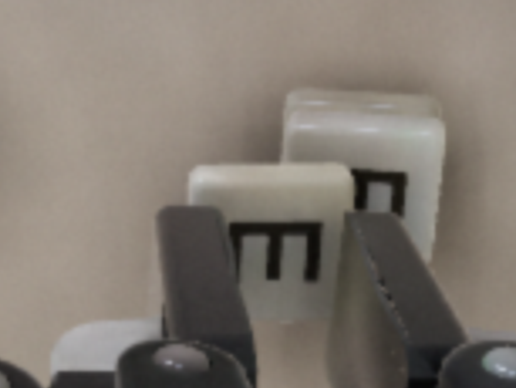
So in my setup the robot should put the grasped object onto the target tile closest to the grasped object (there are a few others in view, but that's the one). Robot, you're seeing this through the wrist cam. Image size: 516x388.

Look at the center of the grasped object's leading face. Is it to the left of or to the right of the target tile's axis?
Left
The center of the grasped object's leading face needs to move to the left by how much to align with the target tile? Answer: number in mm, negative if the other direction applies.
-10
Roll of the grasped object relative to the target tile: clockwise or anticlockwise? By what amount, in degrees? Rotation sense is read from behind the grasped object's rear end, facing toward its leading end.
0°
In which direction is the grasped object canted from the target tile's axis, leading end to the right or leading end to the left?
Left
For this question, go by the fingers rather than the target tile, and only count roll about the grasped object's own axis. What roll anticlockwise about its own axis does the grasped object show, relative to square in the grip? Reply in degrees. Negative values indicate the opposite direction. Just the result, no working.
2
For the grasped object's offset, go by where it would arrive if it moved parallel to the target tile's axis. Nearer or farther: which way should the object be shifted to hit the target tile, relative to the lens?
Nearer
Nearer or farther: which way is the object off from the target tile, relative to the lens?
Farther
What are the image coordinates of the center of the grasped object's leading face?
[264, 236]
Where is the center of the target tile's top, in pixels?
[358, 198]
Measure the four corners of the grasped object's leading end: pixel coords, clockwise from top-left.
[188, 164], [350, 162], [337, 306], [184, 307]
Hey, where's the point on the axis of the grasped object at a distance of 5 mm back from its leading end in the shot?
[270, 253]
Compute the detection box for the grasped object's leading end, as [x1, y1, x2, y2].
[184, 162, 350, 307]
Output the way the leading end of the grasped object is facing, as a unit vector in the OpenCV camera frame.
[0.04, -0.44, 0.90]
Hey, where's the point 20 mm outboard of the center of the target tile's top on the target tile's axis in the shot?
[349, 274]
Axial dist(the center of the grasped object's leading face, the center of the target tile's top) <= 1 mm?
No
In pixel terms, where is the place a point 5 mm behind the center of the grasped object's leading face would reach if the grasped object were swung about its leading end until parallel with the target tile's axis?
[260, 255]
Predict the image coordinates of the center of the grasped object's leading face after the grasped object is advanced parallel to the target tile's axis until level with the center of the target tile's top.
[273, 201]
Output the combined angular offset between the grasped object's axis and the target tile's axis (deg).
14
